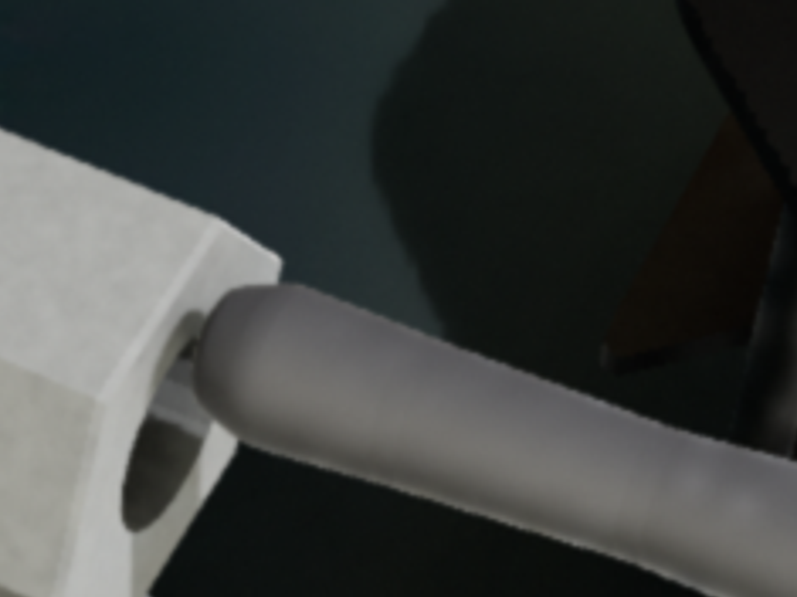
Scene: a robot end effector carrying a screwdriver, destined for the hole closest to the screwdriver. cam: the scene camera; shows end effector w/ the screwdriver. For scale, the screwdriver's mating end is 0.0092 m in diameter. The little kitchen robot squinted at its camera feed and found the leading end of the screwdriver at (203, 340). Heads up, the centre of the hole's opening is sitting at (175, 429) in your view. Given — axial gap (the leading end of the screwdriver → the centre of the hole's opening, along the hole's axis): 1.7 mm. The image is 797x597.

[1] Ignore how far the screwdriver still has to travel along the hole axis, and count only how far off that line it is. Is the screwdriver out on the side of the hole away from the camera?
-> No

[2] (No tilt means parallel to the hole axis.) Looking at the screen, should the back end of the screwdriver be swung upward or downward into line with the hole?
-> downward

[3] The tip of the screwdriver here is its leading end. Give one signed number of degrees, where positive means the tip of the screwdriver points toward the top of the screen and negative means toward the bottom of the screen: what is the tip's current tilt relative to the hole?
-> -3

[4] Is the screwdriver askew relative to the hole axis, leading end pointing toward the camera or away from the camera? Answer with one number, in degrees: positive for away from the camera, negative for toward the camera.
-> +3

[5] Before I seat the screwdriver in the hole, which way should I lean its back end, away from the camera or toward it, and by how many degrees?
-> Away from the camera, by 3 degrees.

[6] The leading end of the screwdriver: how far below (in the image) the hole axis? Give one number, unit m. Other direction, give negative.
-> -0.005

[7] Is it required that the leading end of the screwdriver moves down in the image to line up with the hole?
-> Yes

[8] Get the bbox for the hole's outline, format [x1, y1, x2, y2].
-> [120, 323, 228, 533]

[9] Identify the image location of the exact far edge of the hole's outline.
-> (205, 440)

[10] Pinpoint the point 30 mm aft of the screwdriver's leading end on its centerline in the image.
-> (712, 516)

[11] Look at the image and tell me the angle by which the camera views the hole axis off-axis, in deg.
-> 73 deg

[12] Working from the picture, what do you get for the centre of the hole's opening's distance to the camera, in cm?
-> 17.4 cm

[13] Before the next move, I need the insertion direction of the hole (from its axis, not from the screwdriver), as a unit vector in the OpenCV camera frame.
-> [-0.88, -0.38, 0.27]

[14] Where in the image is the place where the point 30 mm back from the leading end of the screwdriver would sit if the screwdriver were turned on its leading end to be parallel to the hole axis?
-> (703, 550)

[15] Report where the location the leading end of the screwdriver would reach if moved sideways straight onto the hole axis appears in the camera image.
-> (201, 440)

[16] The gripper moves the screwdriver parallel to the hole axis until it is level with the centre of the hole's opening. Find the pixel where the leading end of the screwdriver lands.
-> (176, 329)

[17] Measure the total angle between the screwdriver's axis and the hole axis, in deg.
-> 5 deg

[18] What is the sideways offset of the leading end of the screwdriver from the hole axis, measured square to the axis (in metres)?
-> 0.009 m
